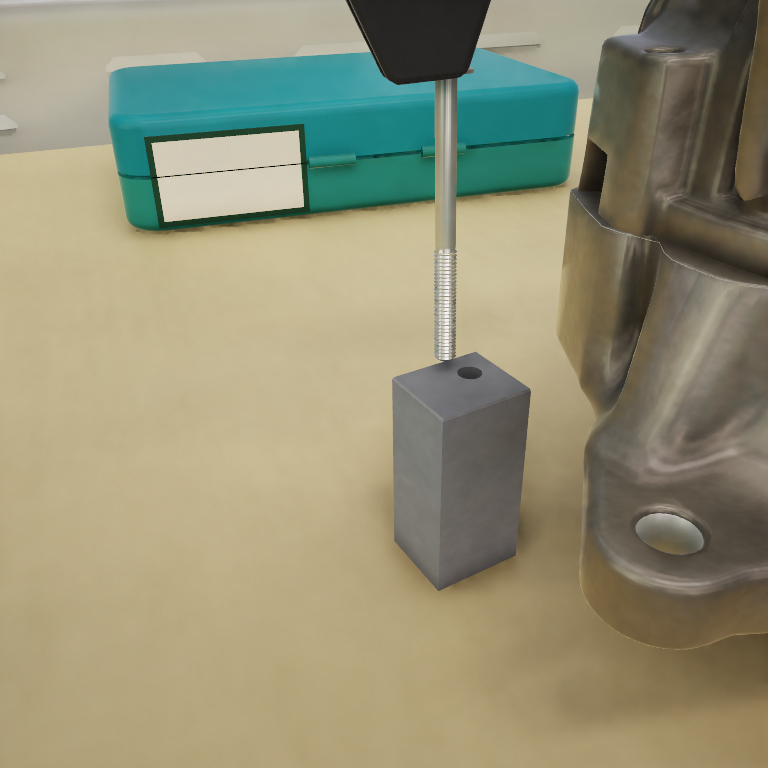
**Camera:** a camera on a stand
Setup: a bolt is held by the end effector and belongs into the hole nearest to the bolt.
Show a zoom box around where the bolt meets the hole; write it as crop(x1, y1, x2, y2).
crop(360, 160, 590, 390)
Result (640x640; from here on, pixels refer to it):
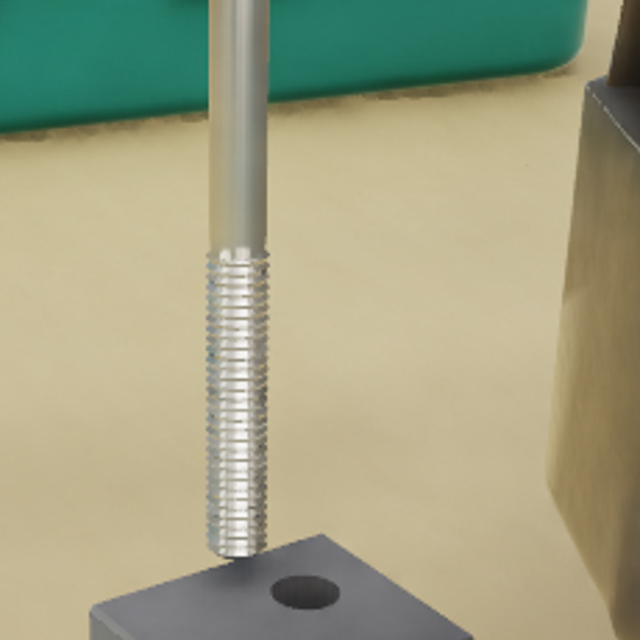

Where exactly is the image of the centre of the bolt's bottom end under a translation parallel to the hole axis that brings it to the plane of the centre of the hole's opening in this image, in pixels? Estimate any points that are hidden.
(235, 577)

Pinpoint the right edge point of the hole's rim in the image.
(340, 593)

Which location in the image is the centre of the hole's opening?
(305, 592)

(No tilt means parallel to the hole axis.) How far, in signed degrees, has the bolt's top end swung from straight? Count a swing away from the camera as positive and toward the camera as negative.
+6°

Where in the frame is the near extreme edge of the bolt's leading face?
(235, 564)

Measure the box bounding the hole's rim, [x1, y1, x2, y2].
[270, 575, 340, 609]

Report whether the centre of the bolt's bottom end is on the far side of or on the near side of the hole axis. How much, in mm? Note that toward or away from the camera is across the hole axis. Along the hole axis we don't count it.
Far side, 2.0 mm

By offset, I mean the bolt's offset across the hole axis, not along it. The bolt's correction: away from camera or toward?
Toward the camera.

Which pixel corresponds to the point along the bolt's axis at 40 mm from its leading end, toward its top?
(238, 37)

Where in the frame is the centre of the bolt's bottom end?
(236, 552)

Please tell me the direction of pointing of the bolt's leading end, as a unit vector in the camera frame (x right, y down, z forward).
[0.03, 0.91, 0.42]
